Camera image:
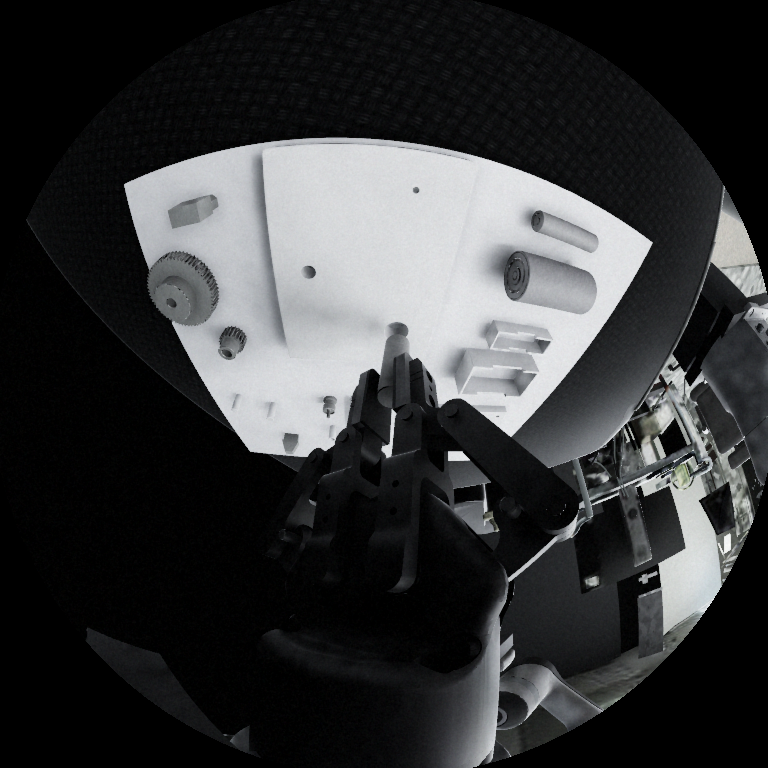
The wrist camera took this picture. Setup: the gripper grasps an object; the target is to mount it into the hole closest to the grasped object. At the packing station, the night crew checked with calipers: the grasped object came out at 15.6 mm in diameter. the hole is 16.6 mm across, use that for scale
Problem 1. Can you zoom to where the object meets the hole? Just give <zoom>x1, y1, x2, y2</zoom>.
<zoom>310, 270, 460, 420</zoom>
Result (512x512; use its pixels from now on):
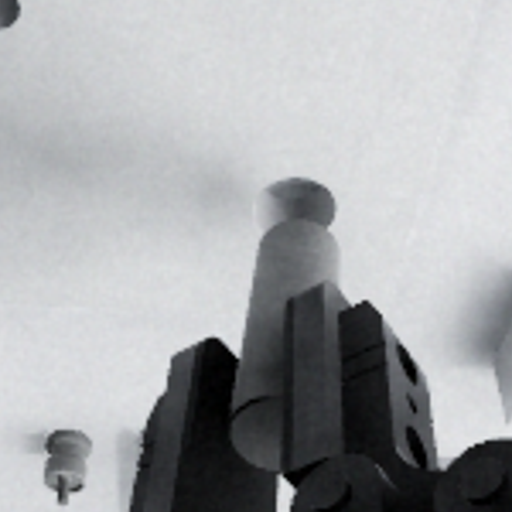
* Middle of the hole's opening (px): (294, 210)
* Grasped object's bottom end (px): (299, 253)
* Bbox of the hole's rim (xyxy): [252, 178, 336, 240]
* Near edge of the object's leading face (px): (297, 217)
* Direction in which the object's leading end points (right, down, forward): [0.10, -0.66, 0.75]
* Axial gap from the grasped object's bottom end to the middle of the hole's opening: 16.6 mm
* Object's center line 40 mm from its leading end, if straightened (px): (311, 427)
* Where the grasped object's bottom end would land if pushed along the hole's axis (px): (294, 196)
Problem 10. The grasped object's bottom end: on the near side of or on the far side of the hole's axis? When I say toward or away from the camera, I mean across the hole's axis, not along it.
Near side
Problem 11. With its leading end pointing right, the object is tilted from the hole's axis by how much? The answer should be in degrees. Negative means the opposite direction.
5
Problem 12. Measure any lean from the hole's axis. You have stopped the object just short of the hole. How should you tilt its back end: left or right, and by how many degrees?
Right, 5°
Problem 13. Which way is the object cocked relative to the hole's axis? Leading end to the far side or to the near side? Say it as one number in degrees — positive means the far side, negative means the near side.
11
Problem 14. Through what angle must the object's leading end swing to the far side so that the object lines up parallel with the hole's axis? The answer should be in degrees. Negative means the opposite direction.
-11
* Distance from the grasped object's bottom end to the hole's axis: 3.7 mm
